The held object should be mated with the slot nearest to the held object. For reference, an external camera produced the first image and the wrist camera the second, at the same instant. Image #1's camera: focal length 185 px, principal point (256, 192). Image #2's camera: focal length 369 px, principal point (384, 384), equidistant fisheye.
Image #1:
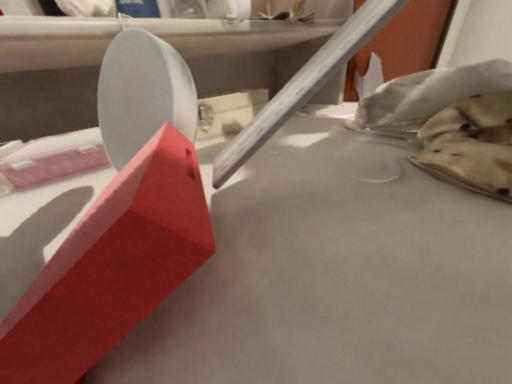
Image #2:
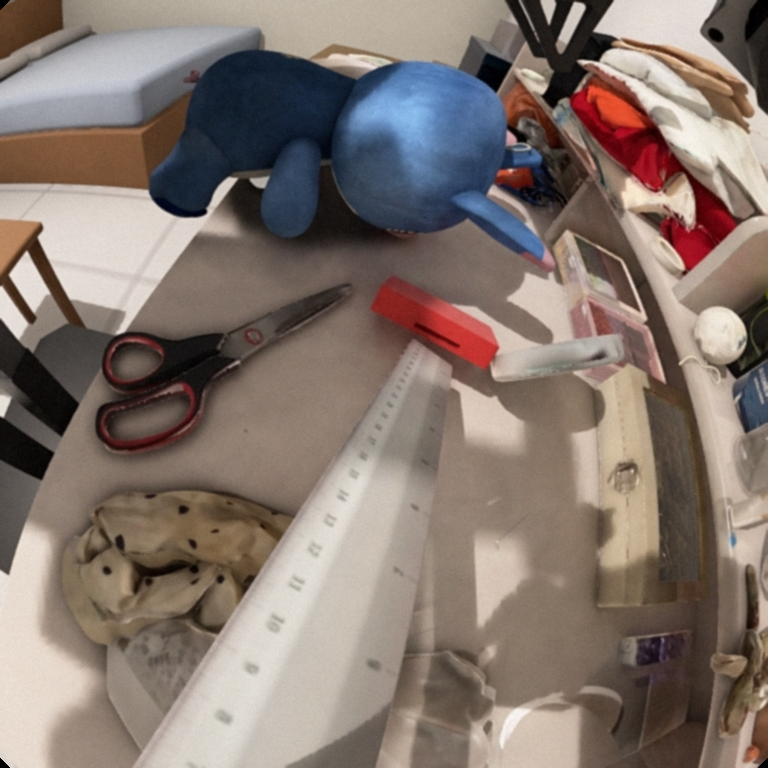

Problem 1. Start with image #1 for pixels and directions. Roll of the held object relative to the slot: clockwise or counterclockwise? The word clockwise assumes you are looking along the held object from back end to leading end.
clockwise
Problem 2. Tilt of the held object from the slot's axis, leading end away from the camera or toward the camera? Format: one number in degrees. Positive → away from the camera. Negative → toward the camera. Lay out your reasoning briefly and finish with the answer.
Leading end at (214, 173)
50 mm back along its center line: (298, 88)
If it were straight, that would be at (296, 92)
The difference has a component of 4.7 px toward the camera
At about 1.02 px/mm, that's 4.7 / 1.02 = 4.6 mm
Its back end leans asin(4.6 / 50) = 5° that way, so its leading end points away from the camera
Answer: 5
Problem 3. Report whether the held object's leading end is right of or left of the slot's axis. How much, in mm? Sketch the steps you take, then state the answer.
Leading end at (214, 173), slot at (189, 161)
Gap along the axis ≈ 2.1 mm
Pushed straight in, it lands at (210, 176)
Its miss has a component of 25.9 px right
Scale that way ≈ 2.42 px/mm
Offset = 25.9 / 2.42 = 10.7 mm
Answer: right, 10.7 mm
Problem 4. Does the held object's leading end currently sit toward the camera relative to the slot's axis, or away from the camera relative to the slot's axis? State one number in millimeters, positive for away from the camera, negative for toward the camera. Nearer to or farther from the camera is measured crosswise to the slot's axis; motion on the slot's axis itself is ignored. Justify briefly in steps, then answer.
Image #1: leading end at (214, 173), slot at (189, 161)
Image #2: leading end at (431, 353), slot at (437, 335)
Let g be the gap along the axis, d the offset away from image #1's camera, and s the offset to the right in image #1
s ≈ 10.7 mm
In image #1 it looks 3.3 mm out along the axis: 0.97 g + 0.23 d - 0.02 s = 3.3
In image #2 it looks -2.6 mm across the axis (right is positive): 0.75 d - 0.67 s = -2.6
Solving: g = 2.2 mm, d = 6.1 mm
Answer: 6.1
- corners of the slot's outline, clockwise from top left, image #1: (185, 147), (191, 152), (195, 181), (187, 175)
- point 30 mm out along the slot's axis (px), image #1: (242, 107)
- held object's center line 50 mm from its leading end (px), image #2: (423, 376)
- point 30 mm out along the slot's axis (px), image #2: (436, 350)
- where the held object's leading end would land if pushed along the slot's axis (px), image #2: (431, 352)
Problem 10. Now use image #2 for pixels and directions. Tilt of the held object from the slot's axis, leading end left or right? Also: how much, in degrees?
right, 3°
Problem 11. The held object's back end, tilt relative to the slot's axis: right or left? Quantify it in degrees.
left, 3°
